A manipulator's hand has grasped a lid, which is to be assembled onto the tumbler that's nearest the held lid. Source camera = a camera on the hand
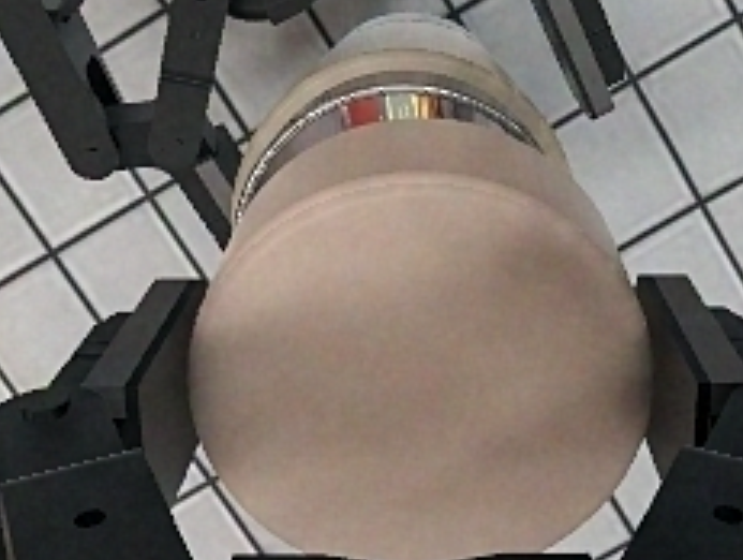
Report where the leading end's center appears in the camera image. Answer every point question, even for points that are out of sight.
(422, 309)
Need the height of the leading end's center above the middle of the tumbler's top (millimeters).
7.8 mm
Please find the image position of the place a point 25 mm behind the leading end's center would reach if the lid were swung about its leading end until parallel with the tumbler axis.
(423, 370)
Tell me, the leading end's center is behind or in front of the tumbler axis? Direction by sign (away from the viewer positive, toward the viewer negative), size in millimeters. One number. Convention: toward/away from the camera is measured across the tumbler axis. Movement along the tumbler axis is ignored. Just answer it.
6.8
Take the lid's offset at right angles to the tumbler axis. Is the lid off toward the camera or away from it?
away
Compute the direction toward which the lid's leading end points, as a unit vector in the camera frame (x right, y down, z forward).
[0.00, -0.34, 0.94]
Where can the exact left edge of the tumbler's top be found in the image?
(229, 251)
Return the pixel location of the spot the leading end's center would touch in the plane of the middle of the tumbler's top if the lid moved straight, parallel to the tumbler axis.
(422, 293)
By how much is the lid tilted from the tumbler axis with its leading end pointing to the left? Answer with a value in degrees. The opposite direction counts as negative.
-0.6
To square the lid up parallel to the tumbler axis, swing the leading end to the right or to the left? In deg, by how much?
Left, 0.6°
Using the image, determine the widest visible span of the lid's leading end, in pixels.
403 px
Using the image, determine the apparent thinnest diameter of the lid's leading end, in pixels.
360 px
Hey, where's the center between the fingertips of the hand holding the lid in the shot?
(422, 339)
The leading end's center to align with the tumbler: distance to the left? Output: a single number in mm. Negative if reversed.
3.1
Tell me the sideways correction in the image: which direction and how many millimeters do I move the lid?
Left, 3.1 mm
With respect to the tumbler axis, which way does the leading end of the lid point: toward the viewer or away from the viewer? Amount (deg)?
Toward, 9.0°
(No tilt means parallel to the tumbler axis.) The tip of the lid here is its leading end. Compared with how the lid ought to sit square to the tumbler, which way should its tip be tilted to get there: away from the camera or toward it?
Away from the camera
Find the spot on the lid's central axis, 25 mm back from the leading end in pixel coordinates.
(420, 396)
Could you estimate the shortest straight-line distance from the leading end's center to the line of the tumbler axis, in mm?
7.5 mm
